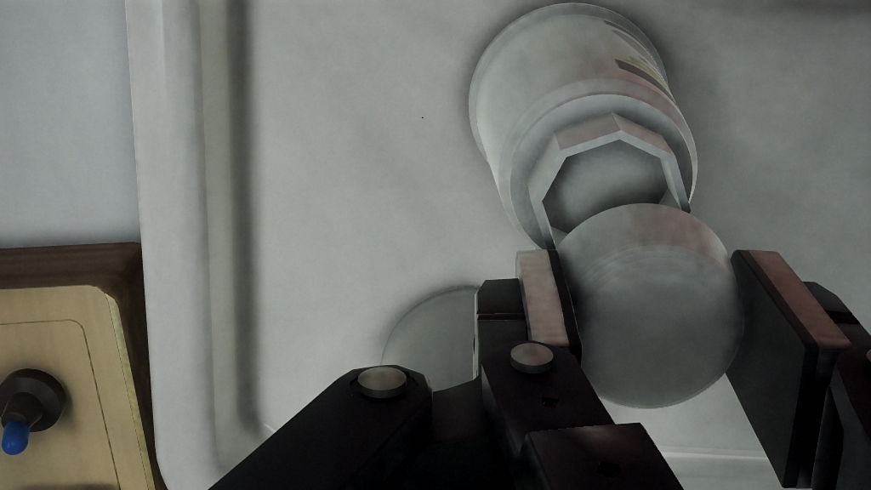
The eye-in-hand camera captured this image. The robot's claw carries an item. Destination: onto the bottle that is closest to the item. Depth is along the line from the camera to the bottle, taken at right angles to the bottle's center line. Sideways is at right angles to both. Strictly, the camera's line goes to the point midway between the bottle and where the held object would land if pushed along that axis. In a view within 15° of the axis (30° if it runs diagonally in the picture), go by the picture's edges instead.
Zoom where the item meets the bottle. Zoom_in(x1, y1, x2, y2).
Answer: zoom_in(400, 40, 850, 490)
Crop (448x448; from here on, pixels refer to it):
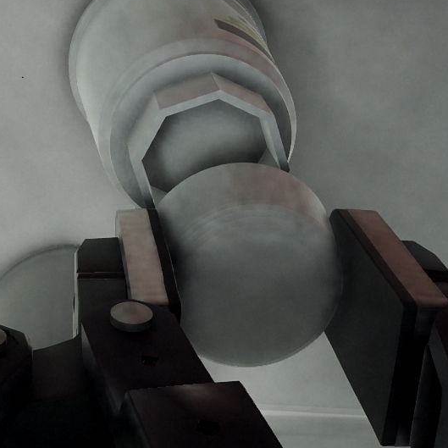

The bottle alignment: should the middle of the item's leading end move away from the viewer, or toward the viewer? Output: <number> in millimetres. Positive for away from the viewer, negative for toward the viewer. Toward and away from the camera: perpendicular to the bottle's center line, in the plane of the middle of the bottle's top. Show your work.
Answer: Leading end at (236, 252), bottle at (210, 166)
Gap along the axis ≈ 4.5 mm
Pushed straight on, it lands at (231, 241)
Its miss has a component of 77.3 px away from the viewer
Scale that way ≈ 5.36 px/mm
Offset = 77.3 / 5.36 = 14.4 mm
=> -14.4

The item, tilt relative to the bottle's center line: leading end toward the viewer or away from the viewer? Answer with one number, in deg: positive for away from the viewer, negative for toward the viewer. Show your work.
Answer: Leading end at (236, 252)
10 mm back along its center line: (247, 279)
If it were straight, that would be at (247, 279)
The difference has a component of 0.4 px toward the viewer
At about 5.54 px/mm, that's 0.4 / 5.54 = 0.1 mm
Its rear end leans asin(0.1 / 10) = 1° that way, so its leading end points away from the viewer
=> +1
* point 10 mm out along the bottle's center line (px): (219, 189)
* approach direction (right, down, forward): [0.01, -0.39, 0.92]
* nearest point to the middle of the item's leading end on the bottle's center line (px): (214, 176)
